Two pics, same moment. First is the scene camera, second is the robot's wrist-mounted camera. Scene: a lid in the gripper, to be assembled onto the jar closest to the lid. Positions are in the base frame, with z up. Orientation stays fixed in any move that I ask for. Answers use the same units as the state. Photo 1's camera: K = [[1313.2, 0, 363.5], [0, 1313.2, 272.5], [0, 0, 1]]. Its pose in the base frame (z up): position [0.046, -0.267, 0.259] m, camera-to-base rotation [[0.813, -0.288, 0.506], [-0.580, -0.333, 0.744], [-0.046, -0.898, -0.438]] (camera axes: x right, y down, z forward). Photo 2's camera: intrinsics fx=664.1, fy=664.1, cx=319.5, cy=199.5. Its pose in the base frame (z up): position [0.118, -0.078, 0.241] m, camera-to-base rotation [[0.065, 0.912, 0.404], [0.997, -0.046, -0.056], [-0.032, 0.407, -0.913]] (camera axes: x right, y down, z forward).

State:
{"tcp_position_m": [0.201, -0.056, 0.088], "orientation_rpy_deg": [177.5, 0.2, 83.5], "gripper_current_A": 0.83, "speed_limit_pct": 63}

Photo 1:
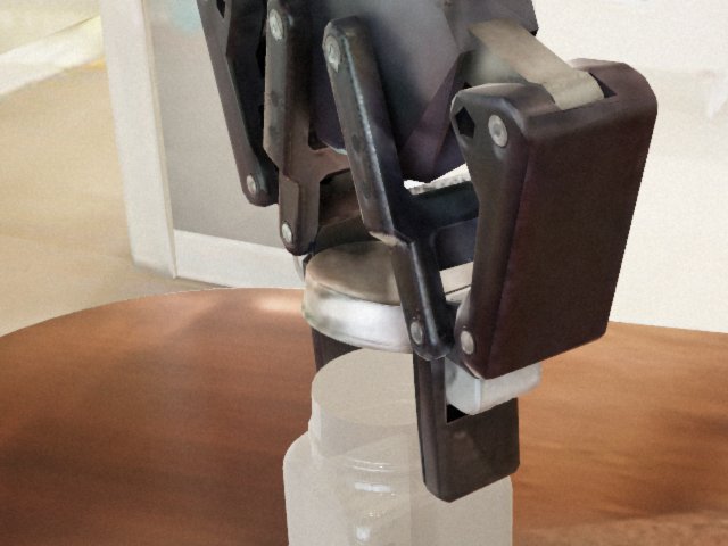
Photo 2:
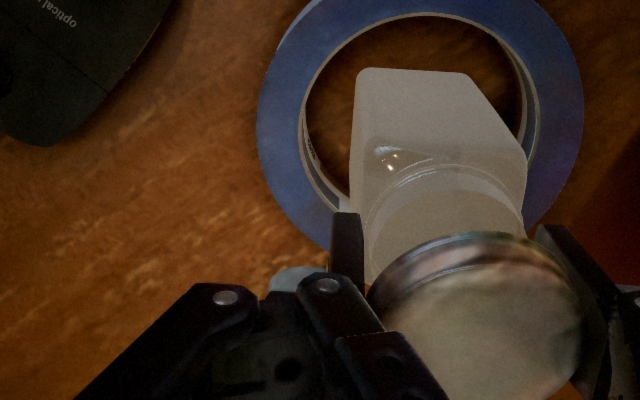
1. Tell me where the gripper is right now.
[0.201, -0.056, 0.088]
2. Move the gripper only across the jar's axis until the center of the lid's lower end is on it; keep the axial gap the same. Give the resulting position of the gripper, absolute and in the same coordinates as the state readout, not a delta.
[0.196, -0.057, 0.088]
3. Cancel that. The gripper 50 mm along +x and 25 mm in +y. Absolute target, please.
[0.251, -0.031, 0.088]
